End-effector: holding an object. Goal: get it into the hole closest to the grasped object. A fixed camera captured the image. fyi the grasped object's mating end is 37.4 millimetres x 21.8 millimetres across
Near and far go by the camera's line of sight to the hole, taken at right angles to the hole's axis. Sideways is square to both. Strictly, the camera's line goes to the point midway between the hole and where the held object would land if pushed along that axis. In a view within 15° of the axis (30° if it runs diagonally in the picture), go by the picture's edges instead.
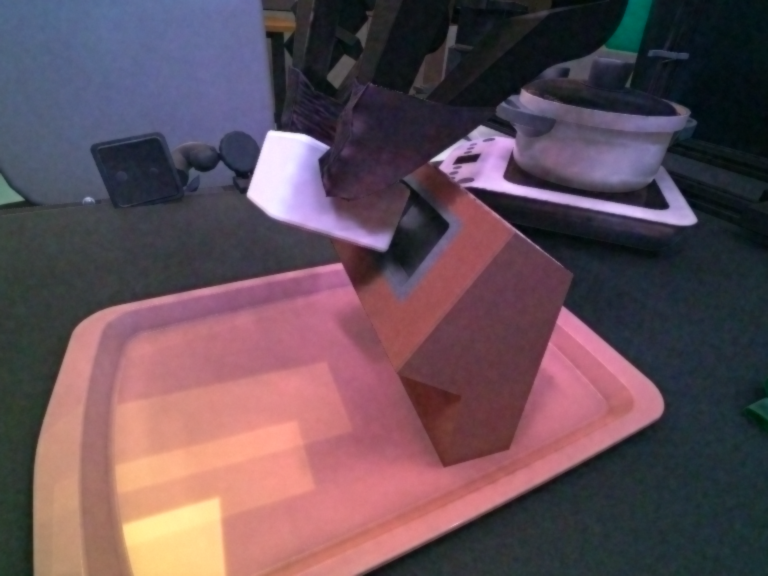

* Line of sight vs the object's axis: 62°
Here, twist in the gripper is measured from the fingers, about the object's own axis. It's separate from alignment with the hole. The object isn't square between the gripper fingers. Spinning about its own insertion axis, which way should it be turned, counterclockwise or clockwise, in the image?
clockwise
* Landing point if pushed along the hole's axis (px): (389, 219)
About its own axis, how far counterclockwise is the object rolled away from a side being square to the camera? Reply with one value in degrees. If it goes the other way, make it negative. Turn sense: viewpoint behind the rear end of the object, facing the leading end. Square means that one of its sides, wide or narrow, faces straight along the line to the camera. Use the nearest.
-1
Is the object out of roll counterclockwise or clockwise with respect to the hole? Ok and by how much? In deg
Counterclockwise, 15°
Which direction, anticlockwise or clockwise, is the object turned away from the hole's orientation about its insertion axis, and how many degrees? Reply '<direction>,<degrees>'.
anticlockwise,15
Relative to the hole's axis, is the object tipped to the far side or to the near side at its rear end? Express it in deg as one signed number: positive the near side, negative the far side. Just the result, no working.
-1
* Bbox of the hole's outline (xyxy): [363, 176, 451, 289]
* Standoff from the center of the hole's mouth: 6.0 mm
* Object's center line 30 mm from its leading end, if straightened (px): (300, 166)
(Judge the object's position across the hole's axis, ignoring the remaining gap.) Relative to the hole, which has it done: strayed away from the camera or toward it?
away
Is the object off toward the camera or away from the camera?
away from the camera
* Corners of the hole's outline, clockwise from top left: (402, 176), (451, 225), (400, 289), (363, 230)
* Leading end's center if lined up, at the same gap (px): (388, 220)
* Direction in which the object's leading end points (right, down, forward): [0.82, 0.24, 0.53]
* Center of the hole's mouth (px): (401, 228)
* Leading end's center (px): (376, 211)
